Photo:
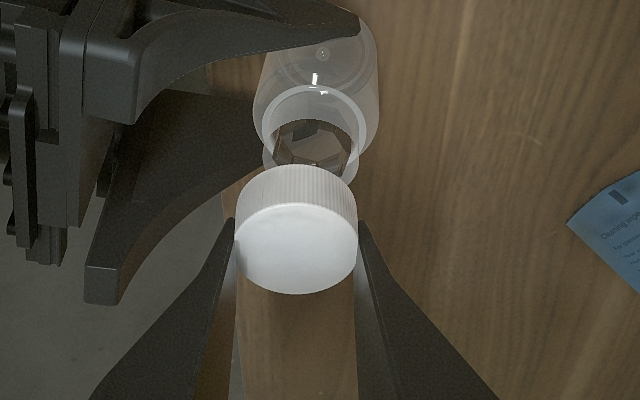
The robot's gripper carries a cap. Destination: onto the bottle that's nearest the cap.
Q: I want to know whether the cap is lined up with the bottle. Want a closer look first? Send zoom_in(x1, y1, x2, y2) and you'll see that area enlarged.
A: zoom_in(210, 30, 440, 260)
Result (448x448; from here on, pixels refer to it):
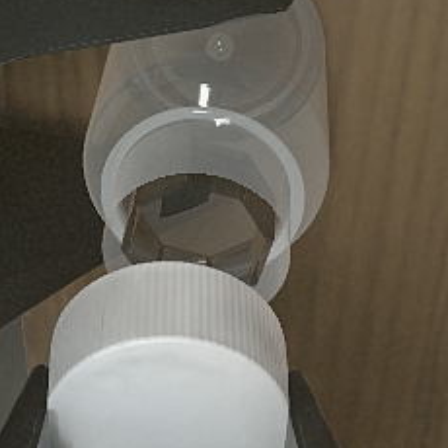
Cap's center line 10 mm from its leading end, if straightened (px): [163, 396]
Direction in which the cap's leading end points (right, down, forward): [-0.02, -0.64, 0.77]

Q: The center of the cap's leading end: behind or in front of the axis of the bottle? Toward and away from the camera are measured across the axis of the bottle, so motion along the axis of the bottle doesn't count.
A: Behind

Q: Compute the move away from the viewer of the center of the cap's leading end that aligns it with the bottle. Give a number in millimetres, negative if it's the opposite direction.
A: -5.5

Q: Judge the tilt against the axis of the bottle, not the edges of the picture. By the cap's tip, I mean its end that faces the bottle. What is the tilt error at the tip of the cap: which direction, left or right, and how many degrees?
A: Left, 4°

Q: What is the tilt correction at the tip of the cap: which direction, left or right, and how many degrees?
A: Right, 4°

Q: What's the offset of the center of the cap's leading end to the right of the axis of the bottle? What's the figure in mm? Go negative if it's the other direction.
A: -2.7

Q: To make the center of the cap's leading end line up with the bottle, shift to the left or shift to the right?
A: Right
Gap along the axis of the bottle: 22.6 mm
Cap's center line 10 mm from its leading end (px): [168, 397]
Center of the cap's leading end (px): [168, 354]
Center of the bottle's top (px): [197, 245]
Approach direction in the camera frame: [0.05, -0.64, 0.77]
